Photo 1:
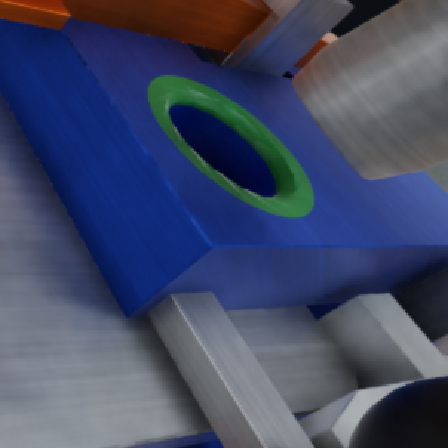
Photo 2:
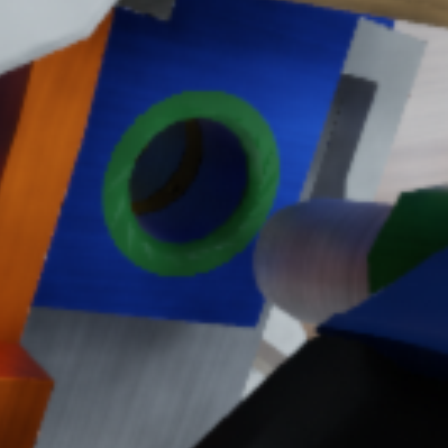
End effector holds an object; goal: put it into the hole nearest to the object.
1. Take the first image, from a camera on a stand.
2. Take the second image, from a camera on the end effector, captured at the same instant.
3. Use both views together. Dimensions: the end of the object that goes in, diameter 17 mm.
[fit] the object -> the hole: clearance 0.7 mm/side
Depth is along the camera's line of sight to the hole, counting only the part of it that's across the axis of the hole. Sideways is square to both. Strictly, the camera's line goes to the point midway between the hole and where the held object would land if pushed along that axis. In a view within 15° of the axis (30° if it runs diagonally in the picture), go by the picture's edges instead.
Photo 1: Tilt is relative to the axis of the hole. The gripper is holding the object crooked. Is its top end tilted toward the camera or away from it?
away

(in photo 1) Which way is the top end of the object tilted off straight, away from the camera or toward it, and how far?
Away from the camera, 11 degrees

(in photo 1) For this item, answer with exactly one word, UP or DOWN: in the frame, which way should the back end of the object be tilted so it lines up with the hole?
UP

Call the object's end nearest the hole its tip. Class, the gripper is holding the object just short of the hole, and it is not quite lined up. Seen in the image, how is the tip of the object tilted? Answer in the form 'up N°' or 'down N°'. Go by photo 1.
up 14°

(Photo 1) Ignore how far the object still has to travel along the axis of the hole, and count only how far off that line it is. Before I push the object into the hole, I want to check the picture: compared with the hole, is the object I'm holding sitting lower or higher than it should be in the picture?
lower

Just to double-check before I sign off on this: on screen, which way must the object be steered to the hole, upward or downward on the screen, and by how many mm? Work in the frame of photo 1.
Upward, 6.9 mm

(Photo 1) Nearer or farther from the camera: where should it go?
farther

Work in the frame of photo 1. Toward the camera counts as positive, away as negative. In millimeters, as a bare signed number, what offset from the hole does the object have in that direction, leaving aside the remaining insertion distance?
8.4

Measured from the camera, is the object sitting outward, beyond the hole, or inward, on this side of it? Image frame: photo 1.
Inward
